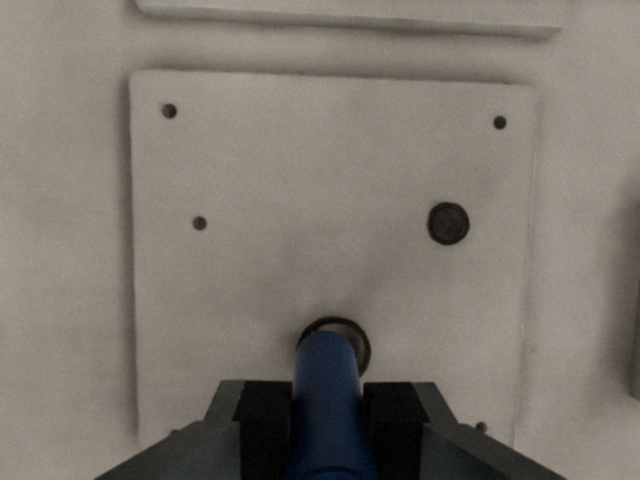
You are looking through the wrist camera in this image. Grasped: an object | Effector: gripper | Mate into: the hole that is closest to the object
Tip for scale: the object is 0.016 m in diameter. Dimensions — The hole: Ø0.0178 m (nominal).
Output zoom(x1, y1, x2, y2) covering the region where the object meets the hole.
zoom(220, 230, 470, 480)
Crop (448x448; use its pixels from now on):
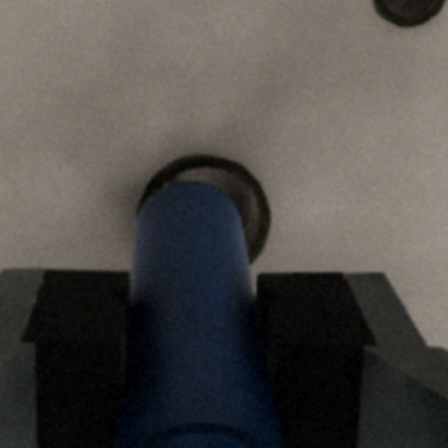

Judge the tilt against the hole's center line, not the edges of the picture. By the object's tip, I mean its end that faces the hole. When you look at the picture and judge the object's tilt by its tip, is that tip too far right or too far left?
The tip is too far right.

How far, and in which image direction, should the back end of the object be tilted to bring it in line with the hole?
5° to the right

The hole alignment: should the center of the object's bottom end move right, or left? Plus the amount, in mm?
right, 2.6 mm

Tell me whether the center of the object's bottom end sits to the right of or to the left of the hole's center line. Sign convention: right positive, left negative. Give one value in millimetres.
-2.6

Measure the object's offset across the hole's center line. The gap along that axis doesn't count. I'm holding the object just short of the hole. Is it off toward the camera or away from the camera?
It's off toward the camera.

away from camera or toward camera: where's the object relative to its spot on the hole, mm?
toward camera, 2.5 mm

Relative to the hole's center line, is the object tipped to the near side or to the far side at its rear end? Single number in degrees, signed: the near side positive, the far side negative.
-6

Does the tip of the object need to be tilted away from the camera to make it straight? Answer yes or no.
yes

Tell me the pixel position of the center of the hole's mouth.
(204,221)

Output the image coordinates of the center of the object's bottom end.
(188,228)

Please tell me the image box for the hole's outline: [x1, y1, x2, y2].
[149, 167, 258, 275]

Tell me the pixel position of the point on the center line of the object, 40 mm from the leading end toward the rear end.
(198,428)

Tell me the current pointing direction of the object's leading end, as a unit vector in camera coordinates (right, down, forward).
[-0.01, -0.22, 0.98]

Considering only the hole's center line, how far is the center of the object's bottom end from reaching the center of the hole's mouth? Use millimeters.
6.9 mm

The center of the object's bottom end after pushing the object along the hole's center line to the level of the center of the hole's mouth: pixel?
(184,211)
